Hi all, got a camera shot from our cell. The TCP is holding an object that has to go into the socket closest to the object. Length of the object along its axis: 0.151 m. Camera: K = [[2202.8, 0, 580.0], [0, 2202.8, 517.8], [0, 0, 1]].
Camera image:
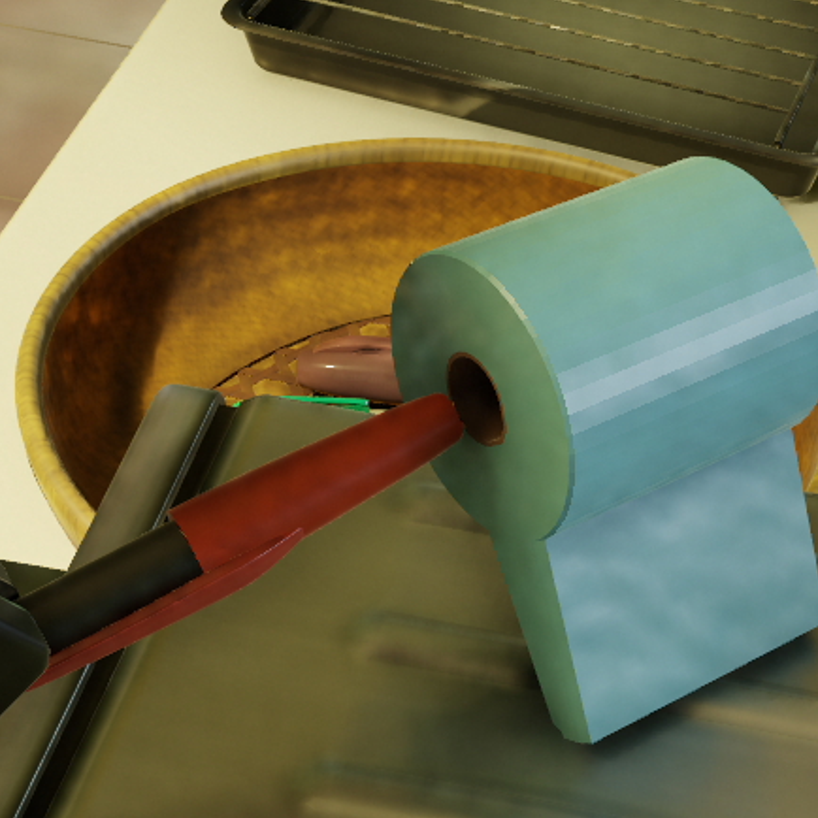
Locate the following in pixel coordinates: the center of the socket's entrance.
(475, 400)

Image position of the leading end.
(451, 414)

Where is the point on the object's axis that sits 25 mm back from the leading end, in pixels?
(275, 505)

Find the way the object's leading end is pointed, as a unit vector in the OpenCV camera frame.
[0.85, -0.46, 0.26]

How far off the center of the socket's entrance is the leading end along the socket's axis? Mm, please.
2 mm

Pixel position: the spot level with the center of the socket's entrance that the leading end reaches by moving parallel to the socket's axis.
(466, 408)

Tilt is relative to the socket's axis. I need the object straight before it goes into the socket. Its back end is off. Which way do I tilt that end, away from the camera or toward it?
Toward the camera.

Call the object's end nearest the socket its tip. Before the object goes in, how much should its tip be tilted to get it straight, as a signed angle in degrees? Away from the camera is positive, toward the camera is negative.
+15°

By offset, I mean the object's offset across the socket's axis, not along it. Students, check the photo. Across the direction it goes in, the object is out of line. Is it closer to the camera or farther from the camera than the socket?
Farther

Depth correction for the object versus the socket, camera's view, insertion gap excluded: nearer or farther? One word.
nearer

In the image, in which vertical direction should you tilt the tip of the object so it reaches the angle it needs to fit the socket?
Down

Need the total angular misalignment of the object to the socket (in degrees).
16 degrees
